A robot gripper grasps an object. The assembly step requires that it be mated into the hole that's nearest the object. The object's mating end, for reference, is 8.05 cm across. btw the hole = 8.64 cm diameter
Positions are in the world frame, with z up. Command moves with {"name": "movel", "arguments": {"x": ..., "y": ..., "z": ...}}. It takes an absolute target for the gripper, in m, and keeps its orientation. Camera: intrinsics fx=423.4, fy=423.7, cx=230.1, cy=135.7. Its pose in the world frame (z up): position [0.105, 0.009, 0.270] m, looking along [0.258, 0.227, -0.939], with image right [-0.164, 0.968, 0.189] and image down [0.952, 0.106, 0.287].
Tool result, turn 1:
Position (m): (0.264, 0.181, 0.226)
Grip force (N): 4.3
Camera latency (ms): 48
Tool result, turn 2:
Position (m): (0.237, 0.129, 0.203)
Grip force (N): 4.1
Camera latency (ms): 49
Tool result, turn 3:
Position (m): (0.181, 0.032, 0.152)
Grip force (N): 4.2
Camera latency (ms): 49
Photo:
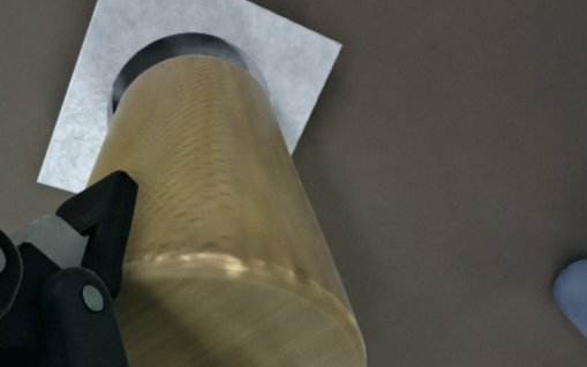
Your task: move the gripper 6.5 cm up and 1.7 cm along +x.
{"name": "movel", "arguments": {"x": 0.198, "y": 0.032, "z": 0.217}}
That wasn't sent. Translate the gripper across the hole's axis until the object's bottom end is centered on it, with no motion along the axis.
{"name": "movel", "arguments": {"x": 0.177, "y": 0.030, "z": 0.152}}
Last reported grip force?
4.2 N
